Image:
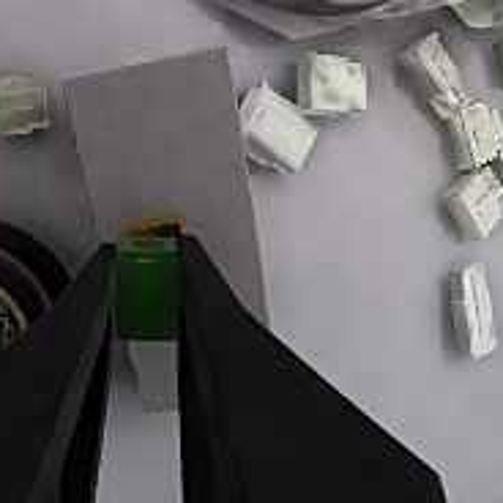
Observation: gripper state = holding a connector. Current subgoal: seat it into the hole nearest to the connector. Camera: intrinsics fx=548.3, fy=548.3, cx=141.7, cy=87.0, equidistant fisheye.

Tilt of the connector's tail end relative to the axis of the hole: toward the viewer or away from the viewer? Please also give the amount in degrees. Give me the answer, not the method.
1 deg toward
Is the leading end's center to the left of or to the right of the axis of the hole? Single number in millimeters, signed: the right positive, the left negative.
-3.2
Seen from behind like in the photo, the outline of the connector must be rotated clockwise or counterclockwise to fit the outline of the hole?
counterclockwise
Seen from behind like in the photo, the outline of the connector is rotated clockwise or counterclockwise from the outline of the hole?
clockwise
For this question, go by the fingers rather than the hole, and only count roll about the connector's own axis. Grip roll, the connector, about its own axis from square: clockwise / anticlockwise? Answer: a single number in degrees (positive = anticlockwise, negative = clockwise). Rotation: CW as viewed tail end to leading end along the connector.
1
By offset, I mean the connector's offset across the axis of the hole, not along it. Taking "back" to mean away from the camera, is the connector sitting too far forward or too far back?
too far forward
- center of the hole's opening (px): (159, 267)
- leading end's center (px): (146, 278)
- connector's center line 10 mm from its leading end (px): (145, 301)
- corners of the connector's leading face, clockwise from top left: (114, 235), (180, 235), (177, 318), (115, 317)
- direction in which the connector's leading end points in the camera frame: [0.03, -0.14, 0.99]
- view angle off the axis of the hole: 28 deg
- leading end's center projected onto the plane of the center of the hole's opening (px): (145, 259)
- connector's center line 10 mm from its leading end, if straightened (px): (148, 302)
